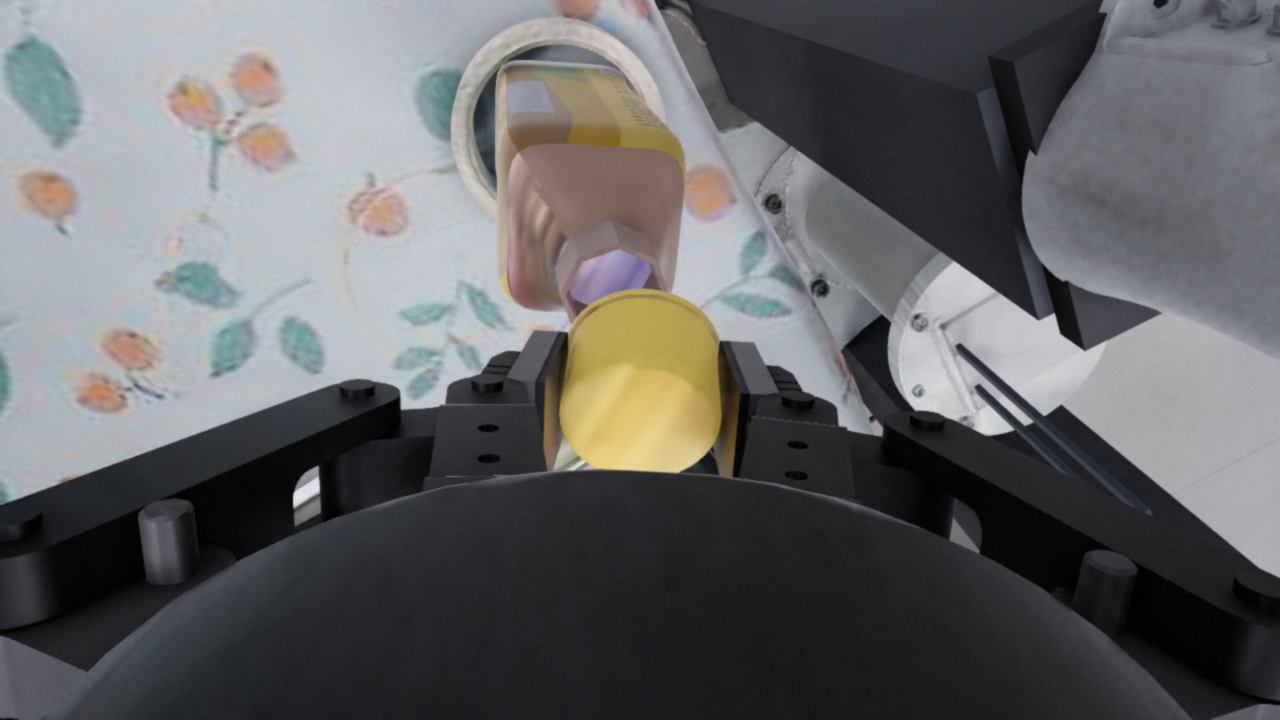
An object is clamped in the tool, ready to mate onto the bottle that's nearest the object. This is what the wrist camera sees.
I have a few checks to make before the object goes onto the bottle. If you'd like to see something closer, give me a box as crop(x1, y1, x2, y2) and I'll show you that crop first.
crop(480, 150, 780, 450)
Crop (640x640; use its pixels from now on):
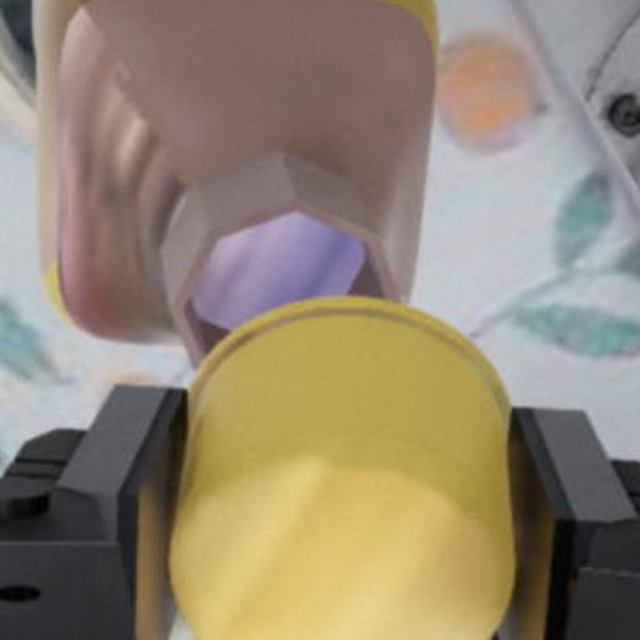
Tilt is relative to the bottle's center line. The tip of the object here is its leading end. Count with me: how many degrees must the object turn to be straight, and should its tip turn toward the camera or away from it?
7 degrees, away from the camera.
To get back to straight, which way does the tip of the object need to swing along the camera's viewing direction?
Away from the camera
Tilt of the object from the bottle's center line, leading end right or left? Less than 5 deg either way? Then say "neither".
right
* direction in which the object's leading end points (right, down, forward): [0.03, -0.60, 0.80]
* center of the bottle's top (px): (289,312)
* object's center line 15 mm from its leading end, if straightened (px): (372,509)
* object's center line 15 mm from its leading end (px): (343,534)
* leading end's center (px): (347,436)
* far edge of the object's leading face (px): (393,559)
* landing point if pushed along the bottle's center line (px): (304,311)
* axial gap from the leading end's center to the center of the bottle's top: 32 mm
